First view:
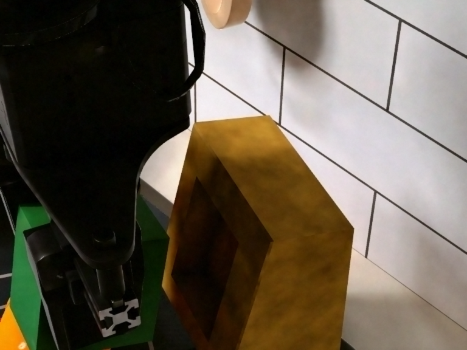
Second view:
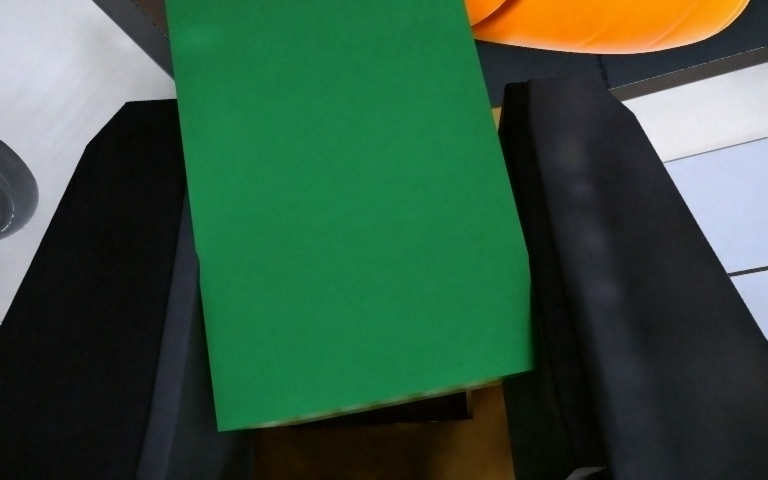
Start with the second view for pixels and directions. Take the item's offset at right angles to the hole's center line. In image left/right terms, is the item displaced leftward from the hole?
No
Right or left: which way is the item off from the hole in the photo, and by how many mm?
Right, 1.8 mm
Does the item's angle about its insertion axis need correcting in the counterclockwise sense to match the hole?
No.
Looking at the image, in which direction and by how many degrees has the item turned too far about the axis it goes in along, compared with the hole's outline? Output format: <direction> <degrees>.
counterclockwise 8
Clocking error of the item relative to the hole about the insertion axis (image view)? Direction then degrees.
CCW 8 deg
